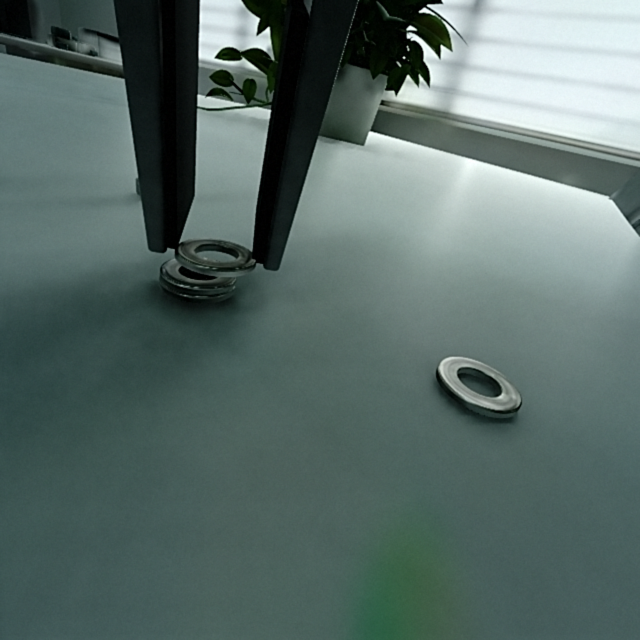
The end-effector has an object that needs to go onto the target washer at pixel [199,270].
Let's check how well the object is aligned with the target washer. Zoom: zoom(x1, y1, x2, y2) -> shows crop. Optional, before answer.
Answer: zoom(130, 200, 330, 400)
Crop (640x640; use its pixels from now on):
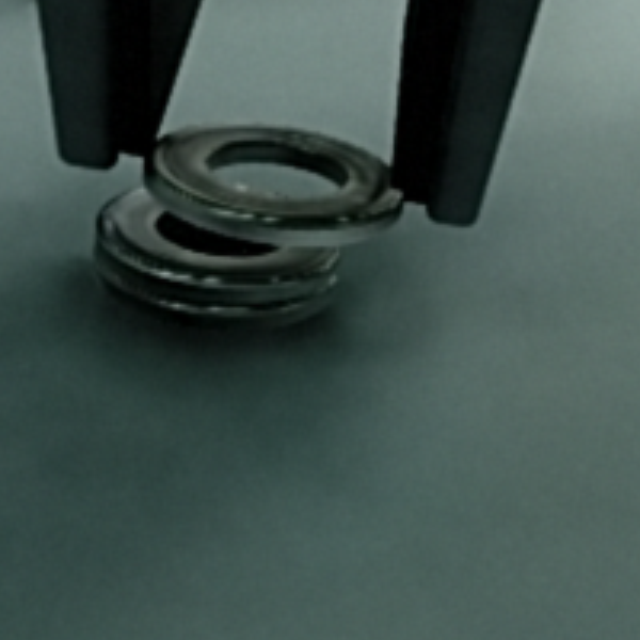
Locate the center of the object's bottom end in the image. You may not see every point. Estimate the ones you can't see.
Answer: (276, 191)
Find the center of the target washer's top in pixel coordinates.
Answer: (223, 226)
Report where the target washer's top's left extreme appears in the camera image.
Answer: (94, 212)
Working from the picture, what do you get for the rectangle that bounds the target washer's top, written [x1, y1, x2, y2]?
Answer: [95, 179, 342, 281]
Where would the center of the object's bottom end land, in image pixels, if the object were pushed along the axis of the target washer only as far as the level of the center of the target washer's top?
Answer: (270, 257)
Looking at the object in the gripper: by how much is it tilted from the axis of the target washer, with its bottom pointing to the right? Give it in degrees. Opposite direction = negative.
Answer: 0
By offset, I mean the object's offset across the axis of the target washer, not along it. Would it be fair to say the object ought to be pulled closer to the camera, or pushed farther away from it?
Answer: pushed
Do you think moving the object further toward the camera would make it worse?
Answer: Yes
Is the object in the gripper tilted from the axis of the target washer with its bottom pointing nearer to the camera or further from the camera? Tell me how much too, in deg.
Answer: 0°
